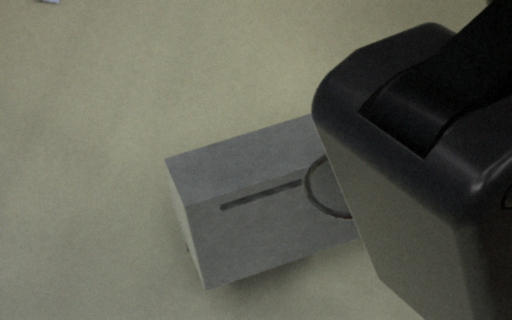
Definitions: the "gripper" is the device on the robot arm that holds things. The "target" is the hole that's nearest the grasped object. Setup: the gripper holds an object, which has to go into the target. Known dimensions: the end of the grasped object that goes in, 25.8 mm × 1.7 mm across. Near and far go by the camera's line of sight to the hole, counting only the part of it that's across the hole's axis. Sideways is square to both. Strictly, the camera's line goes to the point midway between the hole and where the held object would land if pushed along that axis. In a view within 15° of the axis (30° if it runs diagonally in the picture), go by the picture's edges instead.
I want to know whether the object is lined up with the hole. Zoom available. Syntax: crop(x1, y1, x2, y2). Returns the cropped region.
crop(130, 0, 440, 310)
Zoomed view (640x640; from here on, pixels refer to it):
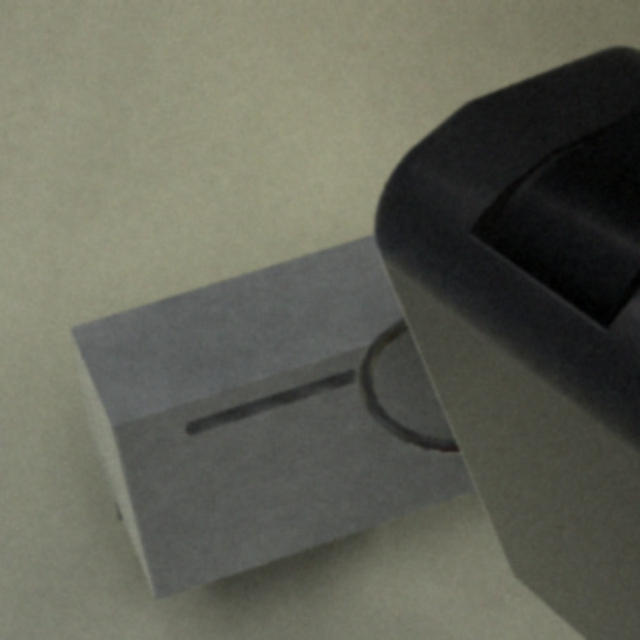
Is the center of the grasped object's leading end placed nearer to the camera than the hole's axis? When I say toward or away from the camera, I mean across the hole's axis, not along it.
Yes
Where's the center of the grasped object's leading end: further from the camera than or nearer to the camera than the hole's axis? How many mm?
Nearer, 2.2 mm
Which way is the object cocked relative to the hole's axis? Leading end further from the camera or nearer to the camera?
Nearer
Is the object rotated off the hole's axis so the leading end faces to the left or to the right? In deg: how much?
Left, 18°
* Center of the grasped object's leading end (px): (385,330)
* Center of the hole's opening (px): (272,402)
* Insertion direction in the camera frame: [-0.32, -0.53, 0.79]
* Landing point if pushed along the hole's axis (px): (378,320)
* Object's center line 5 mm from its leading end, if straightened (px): (398,349)
